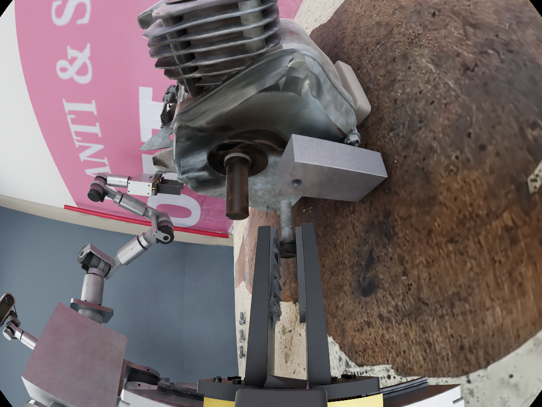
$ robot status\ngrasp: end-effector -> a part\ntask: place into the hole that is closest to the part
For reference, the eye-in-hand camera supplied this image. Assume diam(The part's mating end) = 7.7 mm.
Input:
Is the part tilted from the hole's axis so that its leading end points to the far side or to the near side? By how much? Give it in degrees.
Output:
Far side, 6°

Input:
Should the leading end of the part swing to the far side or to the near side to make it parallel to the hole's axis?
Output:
Near side

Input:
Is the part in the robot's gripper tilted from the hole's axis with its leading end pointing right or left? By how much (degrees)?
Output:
0°

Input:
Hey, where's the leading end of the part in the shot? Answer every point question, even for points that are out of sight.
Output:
(285, 203)

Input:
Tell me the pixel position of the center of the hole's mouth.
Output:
(296, 182)

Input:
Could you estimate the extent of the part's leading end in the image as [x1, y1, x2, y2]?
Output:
[279, 200, 291, 206]

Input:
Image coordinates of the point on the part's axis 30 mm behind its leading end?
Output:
(287, 244)

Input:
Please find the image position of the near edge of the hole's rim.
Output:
(296, 179)

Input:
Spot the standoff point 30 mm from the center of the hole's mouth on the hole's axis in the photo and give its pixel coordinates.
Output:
(299, 222)

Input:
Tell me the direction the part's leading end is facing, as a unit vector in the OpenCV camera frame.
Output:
[-0.01, -0.85, 0.53]

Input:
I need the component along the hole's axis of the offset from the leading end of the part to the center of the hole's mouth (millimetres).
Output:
16 mm

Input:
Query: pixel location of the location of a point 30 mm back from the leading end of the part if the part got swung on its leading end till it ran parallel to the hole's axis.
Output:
(287, 246)

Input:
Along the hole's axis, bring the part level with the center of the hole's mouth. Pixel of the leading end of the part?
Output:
(284, 182)
